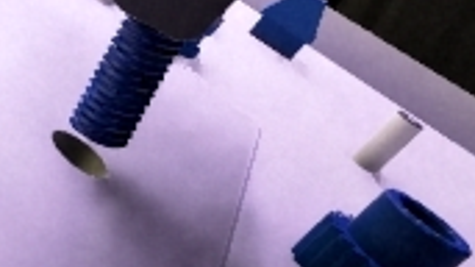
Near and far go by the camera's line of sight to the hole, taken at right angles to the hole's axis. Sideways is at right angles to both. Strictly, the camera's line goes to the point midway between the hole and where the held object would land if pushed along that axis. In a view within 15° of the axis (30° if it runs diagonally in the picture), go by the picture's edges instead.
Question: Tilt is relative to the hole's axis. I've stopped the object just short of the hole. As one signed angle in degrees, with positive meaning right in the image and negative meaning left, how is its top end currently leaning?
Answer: -9°

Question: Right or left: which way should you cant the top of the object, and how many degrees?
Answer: Right, 9 degrees

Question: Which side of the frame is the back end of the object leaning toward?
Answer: Left
